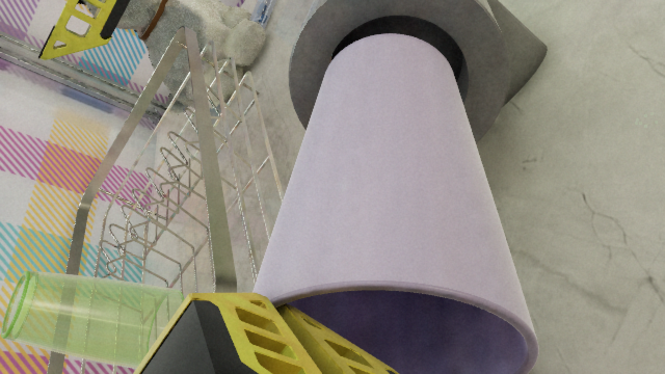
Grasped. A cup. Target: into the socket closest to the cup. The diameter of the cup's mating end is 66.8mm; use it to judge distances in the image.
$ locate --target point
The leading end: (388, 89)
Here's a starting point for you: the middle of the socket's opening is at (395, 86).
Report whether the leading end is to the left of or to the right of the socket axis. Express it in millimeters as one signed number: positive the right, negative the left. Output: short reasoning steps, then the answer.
Leading end at (388, 89), socket at (395, 86)
Gap along the axis ≈ 8.8 mm
Pushed straight in, it lands at (388, 81)
Its miss has a component of 7.3 px to the left
Scale that way ≈ 2.09 px/mm
Offset = 7.3 / 2.09 = 3.5 mm
Answer: -3.5

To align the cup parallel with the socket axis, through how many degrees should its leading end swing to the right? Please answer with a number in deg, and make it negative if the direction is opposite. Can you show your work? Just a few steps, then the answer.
Leading end at (388, 89)
50 mm back along its center line: (386, 167)
If it were straight, that would be at (385, 146)
The difference has a component of 2.4 px to the right
At about 2.54 px/mm, that's 2.4 / 2.54 = 0.9 mm
Its rear end leans asin(0.9 / 50) = 1° that way, so its leading end points to the left
Answer: 1

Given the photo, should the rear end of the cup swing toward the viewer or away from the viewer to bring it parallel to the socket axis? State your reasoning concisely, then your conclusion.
If it were straight, the cup would be seen about 26° from end-on
It's seen about 38° from end-on
Its rear end leans 38 - 26 = 12° away from the viewer, so its leading end points toward the viewer
Answer: Toward

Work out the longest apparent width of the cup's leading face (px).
131 px

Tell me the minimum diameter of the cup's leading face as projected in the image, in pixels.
105 px

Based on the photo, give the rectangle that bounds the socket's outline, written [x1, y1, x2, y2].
[325, 15, 468, 147]

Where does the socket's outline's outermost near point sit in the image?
(398, 15)

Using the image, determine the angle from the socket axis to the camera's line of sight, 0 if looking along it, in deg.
25°

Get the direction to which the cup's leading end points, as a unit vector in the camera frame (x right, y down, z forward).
[0.08, -0.76, 0.65]

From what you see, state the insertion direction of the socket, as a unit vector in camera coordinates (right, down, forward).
[0.11, -0.59, 0.80]

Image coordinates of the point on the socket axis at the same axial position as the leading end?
(395, 94)
